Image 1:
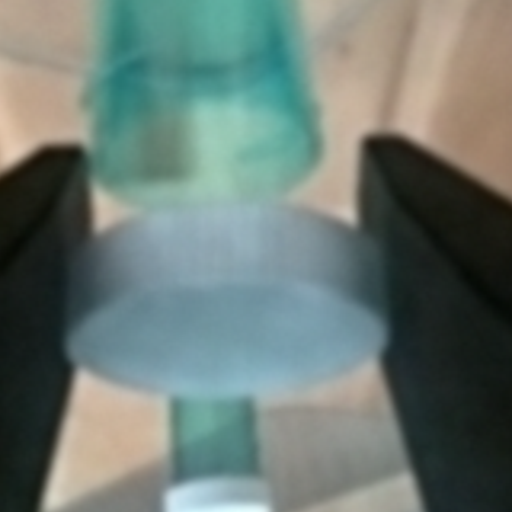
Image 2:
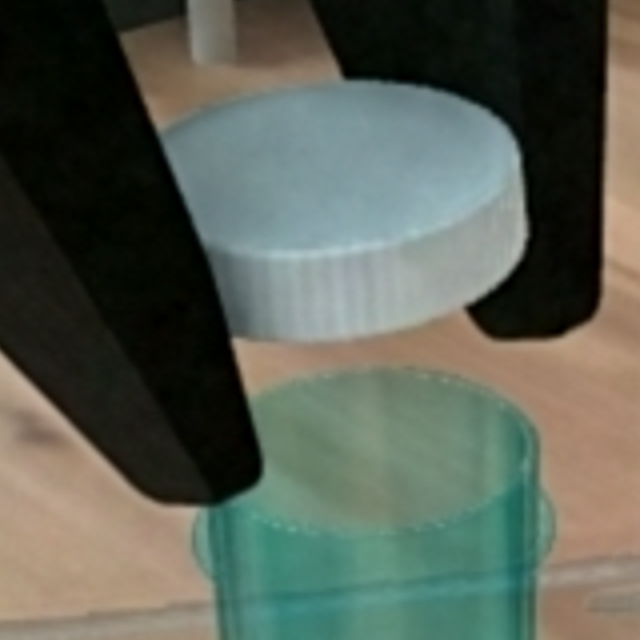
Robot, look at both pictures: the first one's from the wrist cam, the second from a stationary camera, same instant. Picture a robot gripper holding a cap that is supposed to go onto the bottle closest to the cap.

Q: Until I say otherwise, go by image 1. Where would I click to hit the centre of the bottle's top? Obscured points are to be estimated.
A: (207, 163)
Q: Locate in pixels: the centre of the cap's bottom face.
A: (226, 271)
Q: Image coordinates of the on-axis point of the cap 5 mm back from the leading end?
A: (228, 329)
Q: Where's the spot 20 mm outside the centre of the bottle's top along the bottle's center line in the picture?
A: (223, 375)
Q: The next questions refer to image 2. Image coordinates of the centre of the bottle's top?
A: (372, 445)
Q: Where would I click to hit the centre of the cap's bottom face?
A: (330, 248)
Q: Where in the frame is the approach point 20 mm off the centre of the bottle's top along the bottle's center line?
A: (362, 180)
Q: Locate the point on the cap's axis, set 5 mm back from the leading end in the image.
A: (322, 182)
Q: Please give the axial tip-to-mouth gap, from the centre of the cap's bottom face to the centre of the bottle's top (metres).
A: 0.013 m
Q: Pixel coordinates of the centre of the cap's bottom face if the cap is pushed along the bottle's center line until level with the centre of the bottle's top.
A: (338, 415)
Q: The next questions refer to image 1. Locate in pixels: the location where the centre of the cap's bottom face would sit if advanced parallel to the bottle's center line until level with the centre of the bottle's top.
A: (216, 138)
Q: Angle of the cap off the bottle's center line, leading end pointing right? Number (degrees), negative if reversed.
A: +3
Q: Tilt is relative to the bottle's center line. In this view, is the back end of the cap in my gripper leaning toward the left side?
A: Yes
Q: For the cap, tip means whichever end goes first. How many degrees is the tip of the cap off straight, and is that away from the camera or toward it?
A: 2°, away from the camera
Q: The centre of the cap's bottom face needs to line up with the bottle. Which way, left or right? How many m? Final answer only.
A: left, 0.001 m
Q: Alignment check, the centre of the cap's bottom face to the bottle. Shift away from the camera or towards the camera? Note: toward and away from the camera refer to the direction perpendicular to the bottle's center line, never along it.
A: away
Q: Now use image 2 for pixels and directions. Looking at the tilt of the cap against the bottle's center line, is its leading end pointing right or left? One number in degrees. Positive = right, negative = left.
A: +4
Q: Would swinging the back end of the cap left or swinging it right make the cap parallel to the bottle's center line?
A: right
